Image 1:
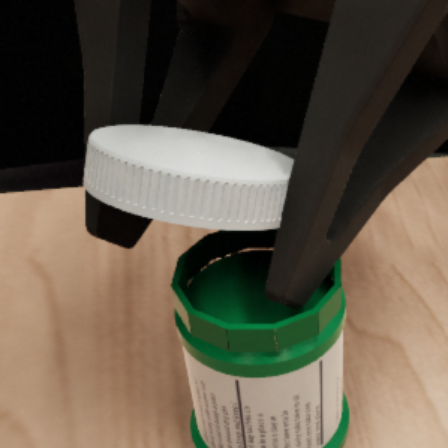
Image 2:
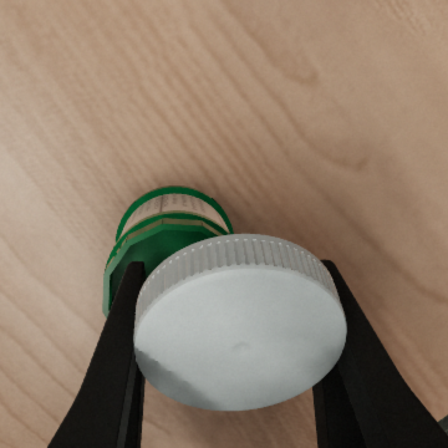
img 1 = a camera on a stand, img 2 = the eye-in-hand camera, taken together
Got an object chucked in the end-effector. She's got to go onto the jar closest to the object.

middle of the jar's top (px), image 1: (258, 271)
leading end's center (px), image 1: (195, 196)
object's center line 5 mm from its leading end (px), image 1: (198, 171)
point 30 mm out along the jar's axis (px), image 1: (247, 142)
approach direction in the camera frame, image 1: [-0.03, 0.77, 0.63]
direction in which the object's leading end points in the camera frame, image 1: [-0.21, 0.93, 0.31]
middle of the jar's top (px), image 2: (177, 295)
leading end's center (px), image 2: (237, 314)
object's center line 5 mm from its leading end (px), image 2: (240, 332)
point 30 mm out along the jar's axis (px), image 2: (179, 357)
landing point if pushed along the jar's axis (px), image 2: (228, 287)
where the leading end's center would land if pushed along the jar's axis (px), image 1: (204, 260)

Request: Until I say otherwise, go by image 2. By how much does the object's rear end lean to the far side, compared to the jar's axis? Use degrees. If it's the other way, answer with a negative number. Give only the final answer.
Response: +23

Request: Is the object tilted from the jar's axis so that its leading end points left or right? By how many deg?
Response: right, 5°

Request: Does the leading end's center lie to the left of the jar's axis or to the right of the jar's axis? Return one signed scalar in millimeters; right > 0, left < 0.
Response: +12.2

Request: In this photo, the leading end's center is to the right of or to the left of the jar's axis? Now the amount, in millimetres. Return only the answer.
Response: right, 12.2 mm
